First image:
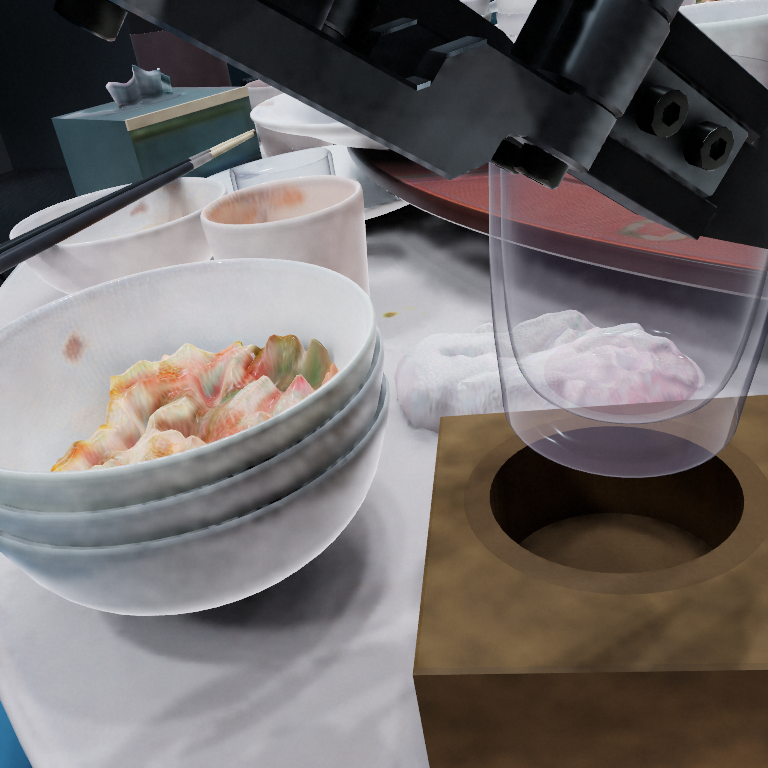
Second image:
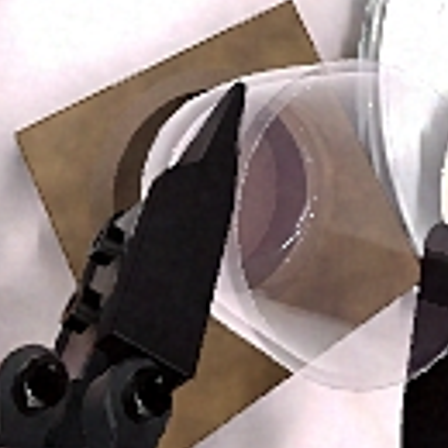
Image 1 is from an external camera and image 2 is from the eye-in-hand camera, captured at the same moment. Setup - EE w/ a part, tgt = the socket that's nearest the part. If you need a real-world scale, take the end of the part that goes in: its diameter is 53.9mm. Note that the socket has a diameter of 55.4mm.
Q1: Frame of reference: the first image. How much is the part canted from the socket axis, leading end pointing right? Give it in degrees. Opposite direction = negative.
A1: -5
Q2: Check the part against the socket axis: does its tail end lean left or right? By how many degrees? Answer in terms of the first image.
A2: right, 5 degrees
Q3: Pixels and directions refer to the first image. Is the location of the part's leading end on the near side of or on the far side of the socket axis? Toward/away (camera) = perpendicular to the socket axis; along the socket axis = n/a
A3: far side
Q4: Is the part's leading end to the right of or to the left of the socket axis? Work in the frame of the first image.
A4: right
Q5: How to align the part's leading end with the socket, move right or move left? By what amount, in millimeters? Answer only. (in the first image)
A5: left, 1 mm
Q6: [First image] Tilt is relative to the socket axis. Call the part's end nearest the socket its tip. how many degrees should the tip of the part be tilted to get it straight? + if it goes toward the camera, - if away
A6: +3°
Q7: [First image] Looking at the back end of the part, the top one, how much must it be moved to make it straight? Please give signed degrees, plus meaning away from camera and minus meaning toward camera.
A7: +3°
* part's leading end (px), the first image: [616, 409]
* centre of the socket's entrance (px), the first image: [611, 490]
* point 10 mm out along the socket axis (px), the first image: [610, 454]
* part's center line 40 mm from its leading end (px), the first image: [631, 238]
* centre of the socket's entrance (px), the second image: [213, 191]
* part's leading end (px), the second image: [234, 185]
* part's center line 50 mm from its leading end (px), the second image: [323, 205]
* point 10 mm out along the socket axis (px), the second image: [222, 193]
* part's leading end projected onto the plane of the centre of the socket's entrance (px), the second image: [215, 181]
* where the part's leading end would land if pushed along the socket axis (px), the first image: [617, 484]
